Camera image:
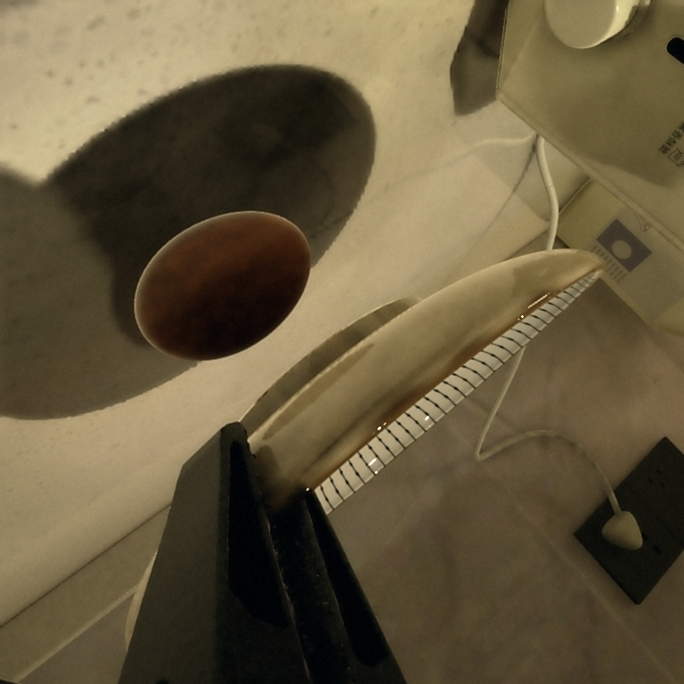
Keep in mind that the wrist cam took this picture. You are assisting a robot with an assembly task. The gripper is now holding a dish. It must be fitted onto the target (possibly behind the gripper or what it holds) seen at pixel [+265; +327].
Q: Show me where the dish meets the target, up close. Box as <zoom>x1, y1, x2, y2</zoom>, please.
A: <zoom>130, 200, 450, 520</zoom>
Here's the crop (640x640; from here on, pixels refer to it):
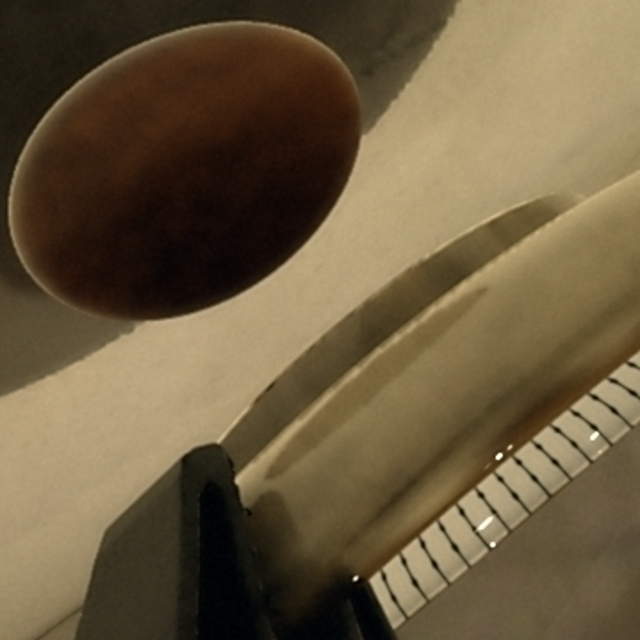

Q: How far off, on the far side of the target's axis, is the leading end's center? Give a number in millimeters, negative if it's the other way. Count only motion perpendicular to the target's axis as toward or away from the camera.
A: 16.8

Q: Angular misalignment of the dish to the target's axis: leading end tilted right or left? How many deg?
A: 0°
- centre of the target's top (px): [271, 254]
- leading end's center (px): [384, 364]
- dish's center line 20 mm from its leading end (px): [462, 457]
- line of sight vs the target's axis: 72°
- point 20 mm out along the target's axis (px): [350, 350]
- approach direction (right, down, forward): [-0.63, -0.74, 0.22]
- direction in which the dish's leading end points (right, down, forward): [-0.63, -0.74, 0.22]
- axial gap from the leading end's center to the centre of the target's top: 21.8 mm
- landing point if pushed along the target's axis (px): [304, 268]
